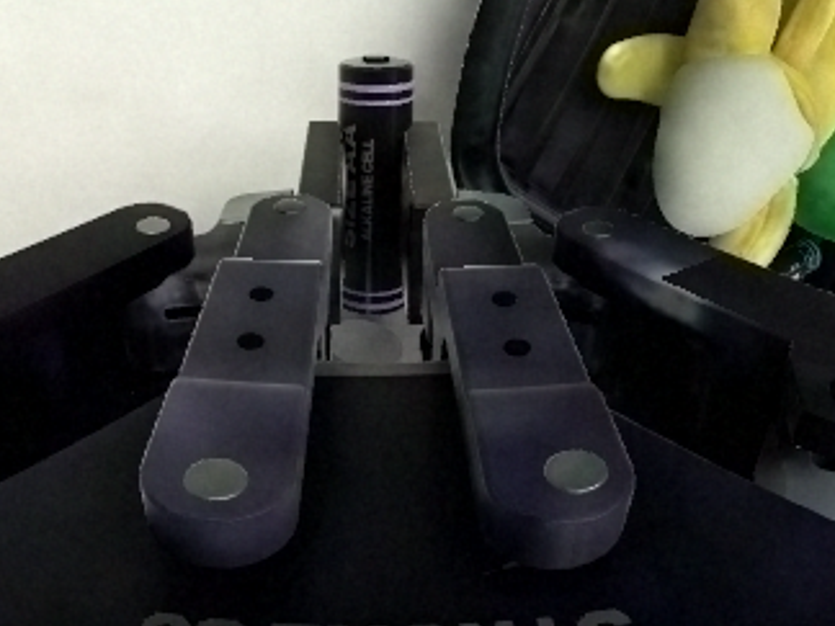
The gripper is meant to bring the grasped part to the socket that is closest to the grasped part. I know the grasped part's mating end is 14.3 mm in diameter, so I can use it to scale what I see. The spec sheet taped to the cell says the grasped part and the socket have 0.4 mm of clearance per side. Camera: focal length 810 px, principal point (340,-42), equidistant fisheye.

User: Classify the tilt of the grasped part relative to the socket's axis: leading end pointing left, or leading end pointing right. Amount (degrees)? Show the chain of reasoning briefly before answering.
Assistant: Leading end at (372,301)
50 mm back along its center line: (375,57)
If it were straight, that would be at (430,73)
The difference has a component of 59.2 px left
At about 5.48 px/mm, that's 59.2 / 5.48 = 10.8 mm
Its tail end leans asin(10.8 / 50) = 12° that way, so its leading end points right
Final answer: right, 12 degrees
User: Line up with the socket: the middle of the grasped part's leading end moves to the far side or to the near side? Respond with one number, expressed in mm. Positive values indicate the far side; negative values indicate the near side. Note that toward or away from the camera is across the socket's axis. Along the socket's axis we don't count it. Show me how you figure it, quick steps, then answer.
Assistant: Leading end at (372,301), socket at (364,342)
Gap along the axis ≈ 3.3 mm
Pushed straight in, it lands at (369,314)
Its miss has a component of 28.9 px to the far side
Scale that way ≈ 2.92 px/mm
Offset = 28.9 / 2.92 = 9.9 mm
Final answer: -9.9
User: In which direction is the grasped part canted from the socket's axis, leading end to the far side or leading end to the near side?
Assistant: near side
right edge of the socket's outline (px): (402,352)
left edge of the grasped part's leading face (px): (337,299)
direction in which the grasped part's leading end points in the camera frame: [0.00, 1.00, 0.03]
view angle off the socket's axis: 53 degrees
